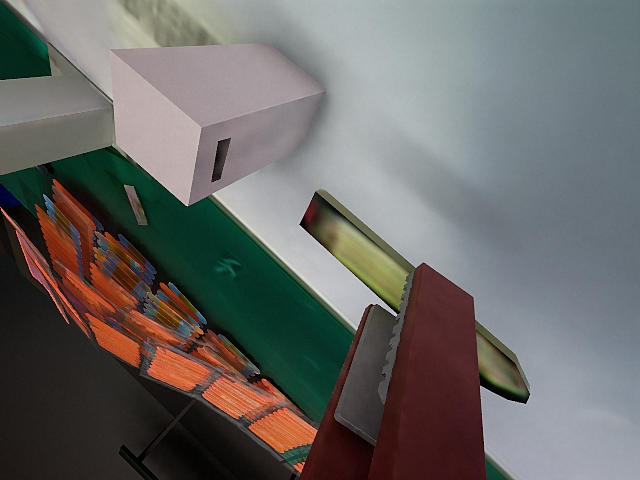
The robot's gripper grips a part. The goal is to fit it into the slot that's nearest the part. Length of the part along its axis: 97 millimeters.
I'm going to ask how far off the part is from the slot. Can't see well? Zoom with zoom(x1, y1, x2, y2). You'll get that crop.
zoom(190, 70, 450, 330)
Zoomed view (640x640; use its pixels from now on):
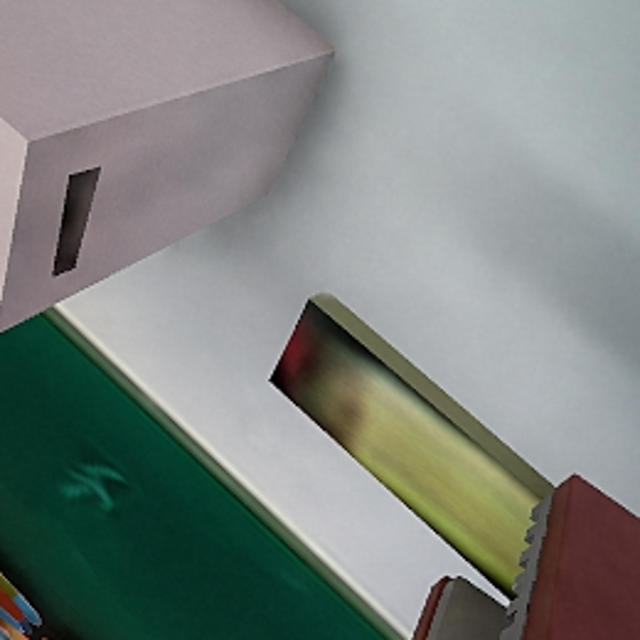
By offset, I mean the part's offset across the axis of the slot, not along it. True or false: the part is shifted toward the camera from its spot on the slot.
False
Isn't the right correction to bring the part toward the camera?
Yes
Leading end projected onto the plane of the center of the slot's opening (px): (114, 187)
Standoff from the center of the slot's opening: 35 mm
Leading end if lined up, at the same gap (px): (251, 379)
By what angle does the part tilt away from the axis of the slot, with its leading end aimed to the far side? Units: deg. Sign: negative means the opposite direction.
2
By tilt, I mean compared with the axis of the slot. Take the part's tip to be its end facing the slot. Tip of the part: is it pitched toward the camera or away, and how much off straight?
Away, 2°
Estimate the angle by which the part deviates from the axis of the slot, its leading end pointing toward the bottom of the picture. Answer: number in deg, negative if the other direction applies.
-1
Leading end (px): (291, 336)
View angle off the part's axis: 78°
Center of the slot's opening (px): (72, 225)
